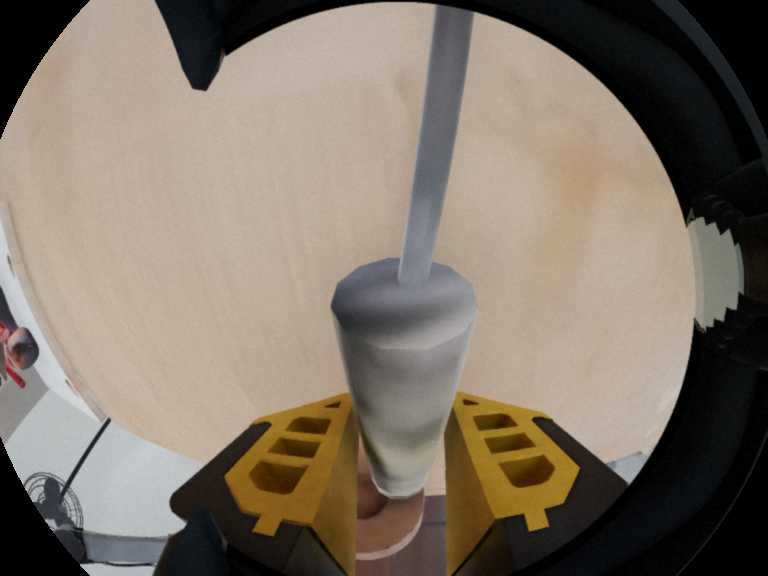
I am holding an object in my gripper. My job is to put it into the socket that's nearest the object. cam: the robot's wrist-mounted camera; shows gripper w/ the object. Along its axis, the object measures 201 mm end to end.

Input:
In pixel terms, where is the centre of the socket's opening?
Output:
(360, 495)
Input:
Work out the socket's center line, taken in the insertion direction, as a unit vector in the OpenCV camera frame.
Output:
[0.07, 0.89, 0.45]
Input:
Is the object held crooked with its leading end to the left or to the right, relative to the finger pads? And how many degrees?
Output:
Left, 1.2°
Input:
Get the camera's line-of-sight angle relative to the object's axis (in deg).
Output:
15.5°
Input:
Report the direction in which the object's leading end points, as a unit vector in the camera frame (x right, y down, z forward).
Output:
[0.02, 0.80, 0.60]
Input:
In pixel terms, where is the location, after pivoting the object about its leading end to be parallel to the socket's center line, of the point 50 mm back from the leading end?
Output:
(396, 418)
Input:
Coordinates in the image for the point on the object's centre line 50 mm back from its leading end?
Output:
(403, 438)
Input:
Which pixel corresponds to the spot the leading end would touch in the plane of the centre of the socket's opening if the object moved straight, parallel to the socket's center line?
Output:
(400, 480)
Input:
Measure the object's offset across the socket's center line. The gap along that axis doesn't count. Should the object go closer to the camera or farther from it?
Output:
Closer
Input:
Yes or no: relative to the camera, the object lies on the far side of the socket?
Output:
Yes
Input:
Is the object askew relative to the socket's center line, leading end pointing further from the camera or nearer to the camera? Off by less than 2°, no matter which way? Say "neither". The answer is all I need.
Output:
Further
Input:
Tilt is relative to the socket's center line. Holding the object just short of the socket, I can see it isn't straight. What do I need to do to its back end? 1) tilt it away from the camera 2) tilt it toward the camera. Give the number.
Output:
1
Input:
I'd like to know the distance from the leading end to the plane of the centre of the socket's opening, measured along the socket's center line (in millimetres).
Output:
7.7 mm
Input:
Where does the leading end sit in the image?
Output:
(399, 475)
